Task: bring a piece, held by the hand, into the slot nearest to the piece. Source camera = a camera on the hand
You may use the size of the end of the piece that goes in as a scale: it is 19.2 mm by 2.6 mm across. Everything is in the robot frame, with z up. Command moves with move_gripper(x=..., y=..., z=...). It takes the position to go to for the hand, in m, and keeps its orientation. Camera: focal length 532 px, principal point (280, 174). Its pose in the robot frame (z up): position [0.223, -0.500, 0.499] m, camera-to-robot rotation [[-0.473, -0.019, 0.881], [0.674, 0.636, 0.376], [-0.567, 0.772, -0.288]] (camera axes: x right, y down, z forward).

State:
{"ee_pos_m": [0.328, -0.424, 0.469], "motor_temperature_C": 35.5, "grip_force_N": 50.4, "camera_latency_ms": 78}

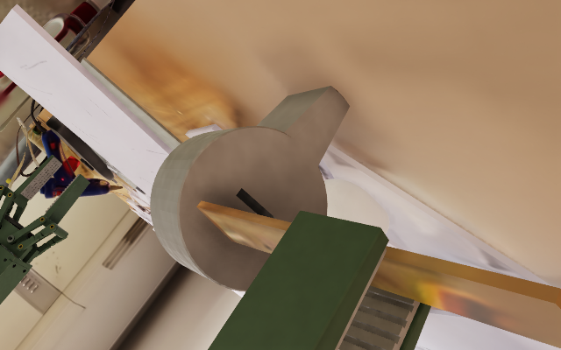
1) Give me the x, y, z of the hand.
[0.328, -0.424, 0.469]
